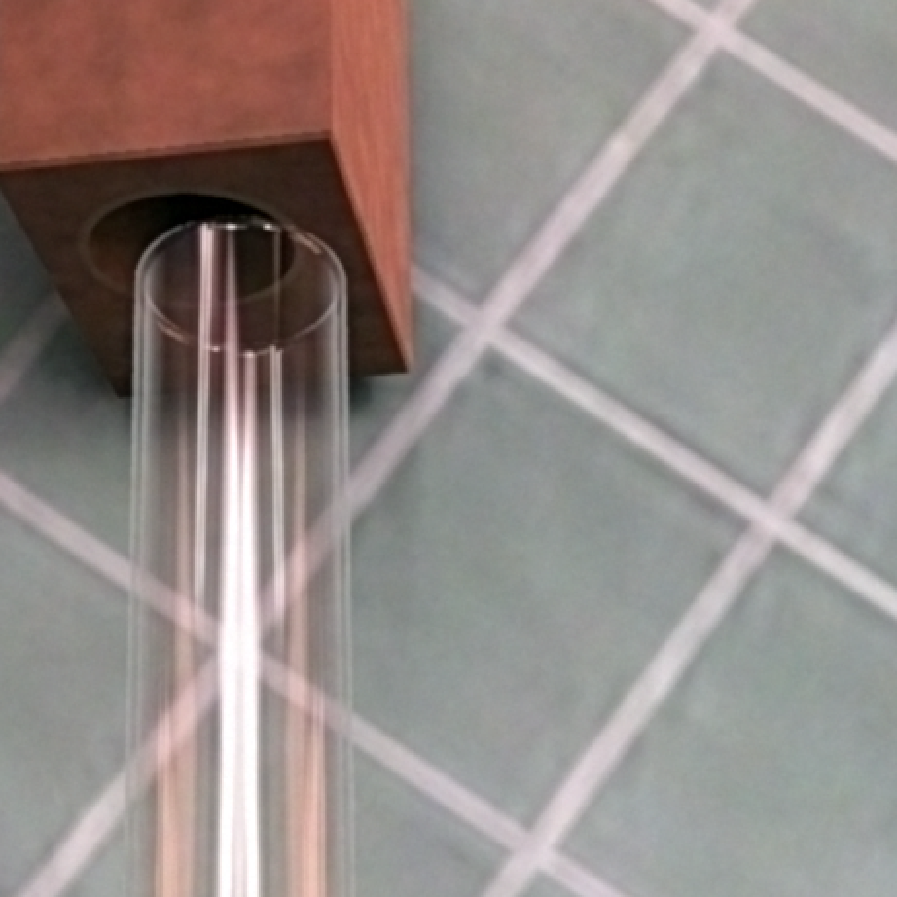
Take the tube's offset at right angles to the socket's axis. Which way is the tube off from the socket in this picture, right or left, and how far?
Right, 5 mm
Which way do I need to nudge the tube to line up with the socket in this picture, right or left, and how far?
Left, 5 mm
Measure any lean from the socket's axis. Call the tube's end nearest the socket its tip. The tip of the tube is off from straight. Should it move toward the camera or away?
toward
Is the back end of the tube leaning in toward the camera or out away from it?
toward
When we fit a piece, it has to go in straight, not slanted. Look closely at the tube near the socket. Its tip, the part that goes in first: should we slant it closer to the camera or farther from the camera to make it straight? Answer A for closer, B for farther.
A
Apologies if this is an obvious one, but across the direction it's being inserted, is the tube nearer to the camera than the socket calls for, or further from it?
nearer
